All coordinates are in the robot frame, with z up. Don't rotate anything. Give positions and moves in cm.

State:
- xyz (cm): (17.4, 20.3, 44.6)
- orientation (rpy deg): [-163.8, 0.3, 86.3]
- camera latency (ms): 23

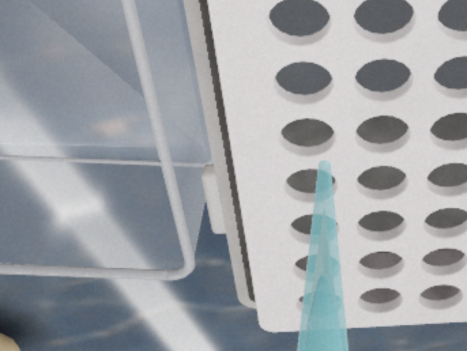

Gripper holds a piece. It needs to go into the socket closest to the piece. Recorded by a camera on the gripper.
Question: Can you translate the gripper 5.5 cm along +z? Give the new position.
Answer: (17.4, 20.3, 50.1)
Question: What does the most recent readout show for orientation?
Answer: [-163.8, 0.3, 86.3]
